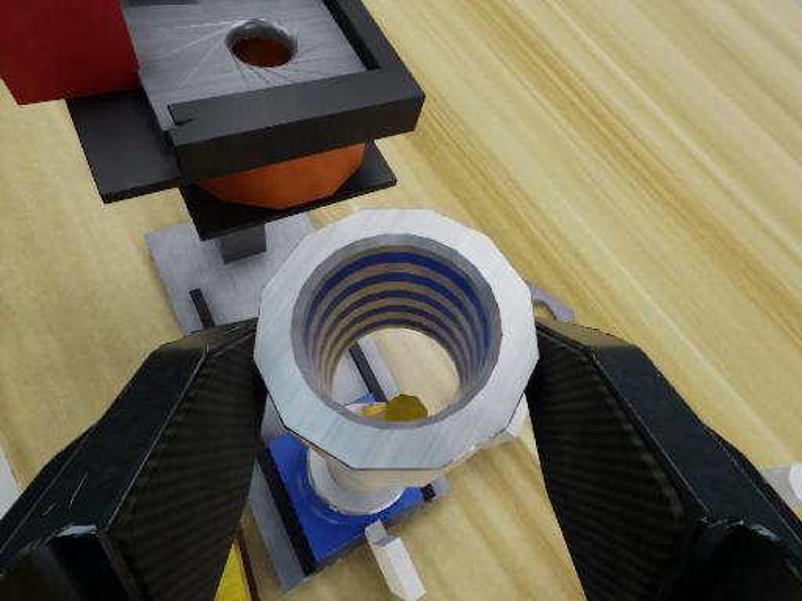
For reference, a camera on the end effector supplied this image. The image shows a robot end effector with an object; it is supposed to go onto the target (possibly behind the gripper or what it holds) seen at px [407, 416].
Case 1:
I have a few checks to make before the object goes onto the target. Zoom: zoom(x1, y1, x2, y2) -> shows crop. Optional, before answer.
zoom(230, 270, 520, 560)
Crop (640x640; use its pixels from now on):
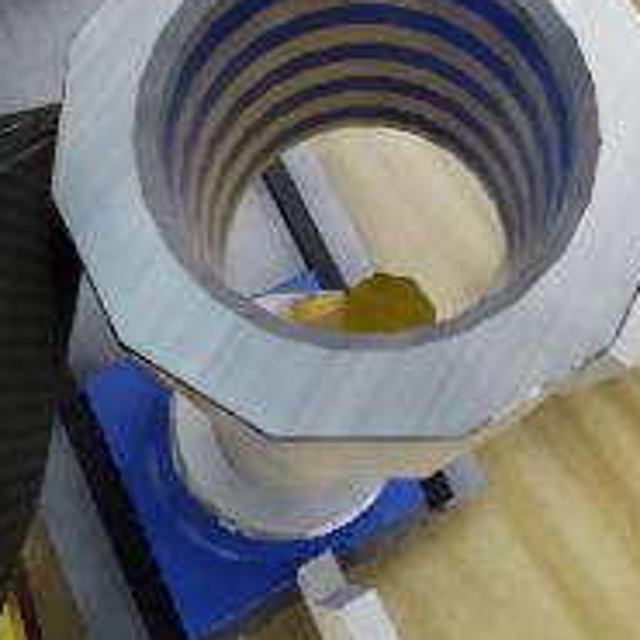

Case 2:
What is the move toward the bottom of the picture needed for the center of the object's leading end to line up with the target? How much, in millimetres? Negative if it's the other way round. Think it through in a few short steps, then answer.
Leading end at [366, 260], target at [390, 321]
Gap along the axis ≈ 6.7 mm
Pushed straight on, it lands at [354, 275]
Its miss has a component of 44.7 px toward the top of the picture
Scale that way ≈ 8.39 px/mm
Offset = 44.7 / 8.39 = 5.3 mm
Answer: 5.3

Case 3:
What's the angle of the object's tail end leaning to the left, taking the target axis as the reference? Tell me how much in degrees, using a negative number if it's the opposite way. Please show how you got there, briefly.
Leading end at [366, 260]
30 mm back along its center line: [367, 174]
If it were straight, that would be at [441, 172]
The difference has a component of 72.4 px to the left
At about 11.09 px/mm, that's 72.4 / 11.09 = 6.5 mm
Its tail end leans asin(6.5 / 30) = 13° that way, so its leading end points to the right
Answer: 13

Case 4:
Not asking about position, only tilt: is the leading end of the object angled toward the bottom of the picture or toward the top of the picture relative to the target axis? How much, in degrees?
up, 1°
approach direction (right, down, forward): [-0.23, 0.43, 0.88]
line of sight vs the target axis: 18°
